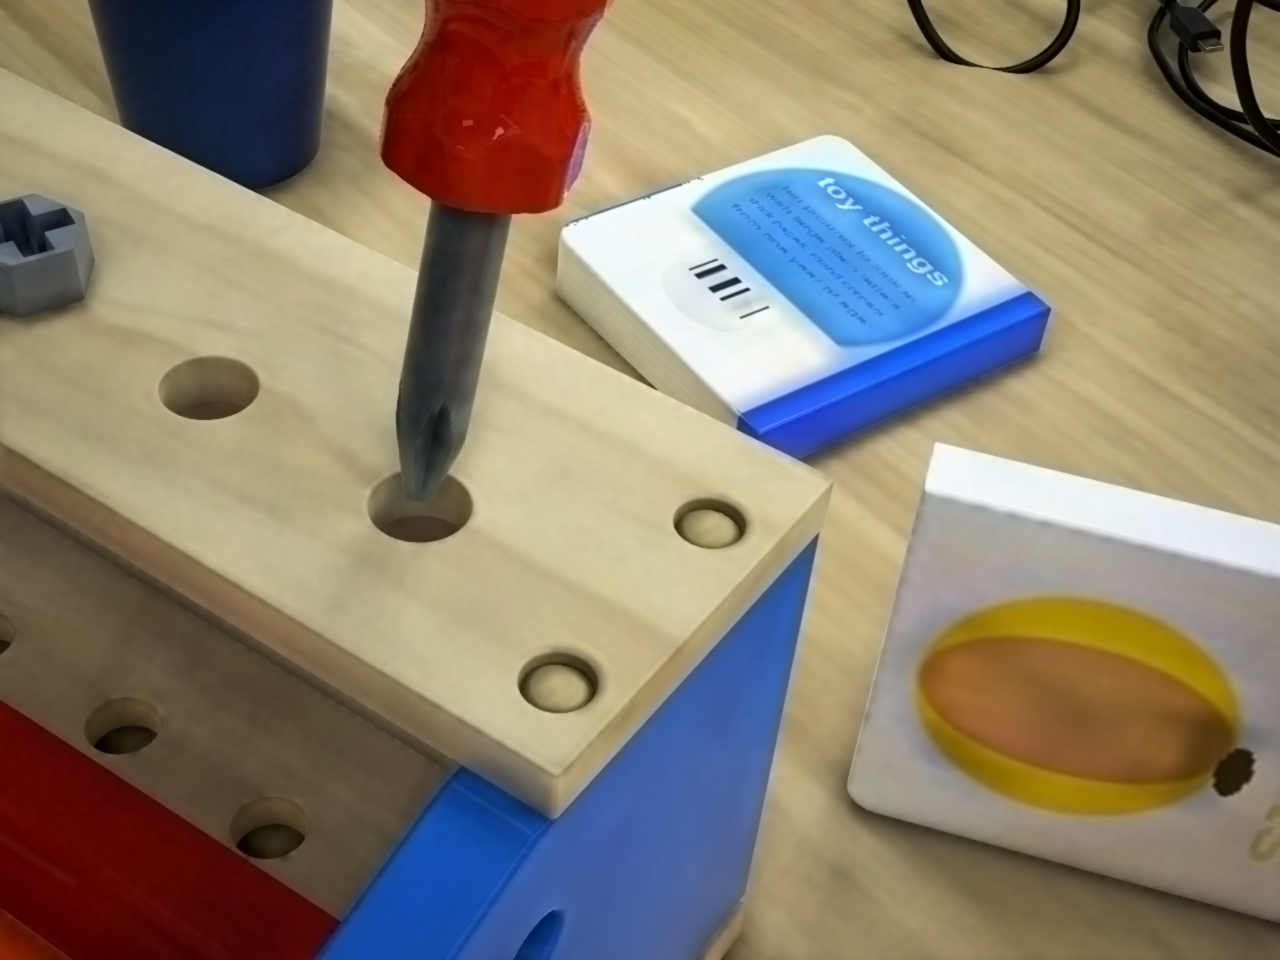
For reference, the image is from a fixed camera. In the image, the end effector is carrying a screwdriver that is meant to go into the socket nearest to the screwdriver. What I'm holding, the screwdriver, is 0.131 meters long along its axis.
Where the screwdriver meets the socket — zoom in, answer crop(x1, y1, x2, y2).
crop(250, 310, 520, 580)
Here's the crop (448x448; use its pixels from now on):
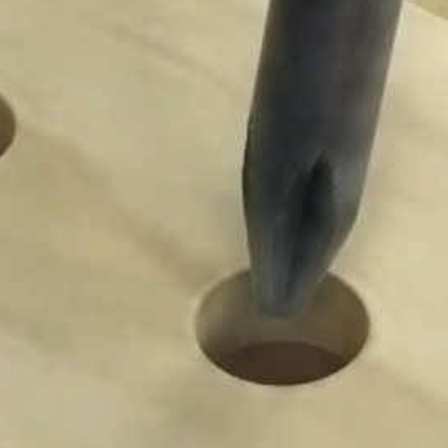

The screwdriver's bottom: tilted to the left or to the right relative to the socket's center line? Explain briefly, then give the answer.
Bottom at (278, 306)
20 mm back along its center line: (314, 115)
If it were straight, that would be at (277, 125)
The difference has a component of 36.6 px to the right
At about 12.53 px/mm, that's 36.6 / 12.53 = 2.9 mm
Its tail end leans asin(2.9 / 20) = 8° that way, so its bottom points to the left
Final answer: left

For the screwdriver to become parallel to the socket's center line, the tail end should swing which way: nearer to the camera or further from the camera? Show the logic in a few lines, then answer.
Bottom at (278, 306)
20 mm back along its center line: (314, 115)
If it were straight, that would be at (277, 125)
The difference has a component of 12.9 px further from the camera
At about 8.01 px/mm, that's 12.9 / 8.01 = 1.6 mm
Its tail end leans asin(1.6 / 20) = 5° that way, so its bottom points nearer to the camera
Final answer: nearer

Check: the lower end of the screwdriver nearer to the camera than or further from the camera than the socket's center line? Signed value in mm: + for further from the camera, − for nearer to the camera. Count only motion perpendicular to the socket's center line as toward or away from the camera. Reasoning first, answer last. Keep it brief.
Bottom at (278, 306), socket at (281, 322)
Gap along the axis ≈ 2.4 mm
Pushed straight in, it lands at (278, 327)
Its miss has a component of 4.5 px nearer to the camera
Scale that way ≈ 8.14 px/mm
Offset = 4.5 / 8.14 = 0.6 mm
Final answer: -0.6

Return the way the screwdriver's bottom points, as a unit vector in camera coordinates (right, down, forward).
[-0.22, 0.78, 0.59]

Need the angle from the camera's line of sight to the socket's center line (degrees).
46

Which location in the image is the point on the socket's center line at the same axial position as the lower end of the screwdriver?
(281, 302)
